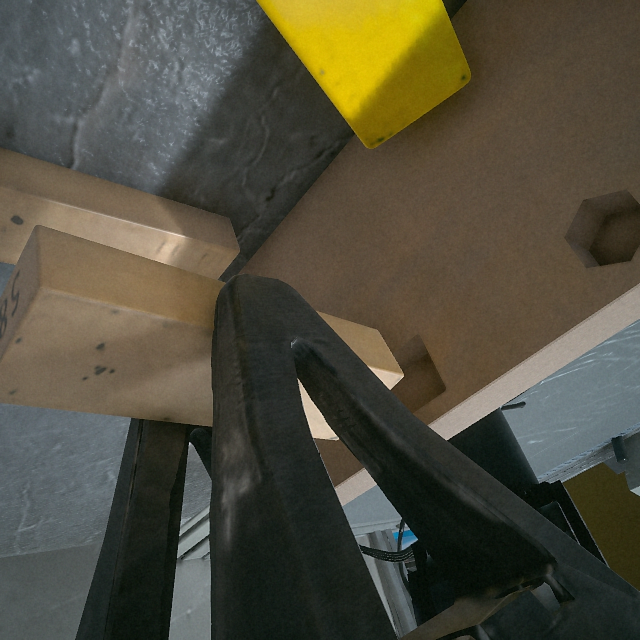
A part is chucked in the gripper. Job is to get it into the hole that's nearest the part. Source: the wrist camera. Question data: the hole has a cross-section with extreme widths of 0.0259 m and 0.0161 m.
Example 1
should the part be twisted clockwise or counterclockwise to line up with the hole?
clockwise
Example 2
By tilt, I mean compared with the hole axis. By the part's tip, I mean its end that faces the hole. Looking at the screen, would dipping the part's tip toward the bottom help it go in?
No
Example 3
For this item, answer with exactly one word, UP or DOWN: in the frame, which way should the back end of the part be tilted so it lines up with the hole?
DOWN
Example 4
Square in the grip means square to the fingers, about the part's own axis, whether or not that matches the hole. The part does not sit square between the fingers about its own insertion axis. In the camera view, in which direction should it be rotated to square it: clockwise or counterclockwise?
Clockwise
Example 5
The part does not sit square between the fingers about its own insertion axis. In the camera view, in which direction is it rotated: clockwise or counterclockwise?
Counterclockwise
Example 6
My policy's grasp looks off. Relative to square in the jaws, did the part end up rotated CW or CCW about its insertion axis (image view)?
CCW
